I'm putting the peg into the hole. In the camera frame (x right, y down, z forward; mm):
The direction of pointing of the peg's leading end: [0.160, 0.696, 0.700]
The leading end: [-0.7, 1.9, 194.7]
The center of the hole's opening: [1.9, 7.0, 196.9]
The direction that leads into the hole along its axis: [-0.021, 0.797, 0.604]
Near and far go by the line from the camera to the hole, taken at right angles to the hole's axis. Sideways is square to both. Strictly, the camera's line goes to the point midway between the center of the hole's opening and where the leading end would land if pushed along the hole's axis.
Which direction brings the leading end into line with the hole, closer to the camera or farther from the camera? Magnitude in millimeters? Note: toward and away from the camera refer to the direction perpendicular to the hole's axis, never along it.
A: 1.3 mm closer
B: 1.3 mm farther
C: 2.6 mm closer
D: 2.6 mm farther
A
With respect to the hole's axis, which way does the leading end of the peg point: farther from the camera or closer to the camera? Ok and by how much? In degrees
Farther, 8 degrees
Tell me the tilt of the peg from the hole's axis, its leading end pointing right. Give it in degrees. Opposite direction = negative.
10
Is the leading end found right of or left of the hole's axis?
Left
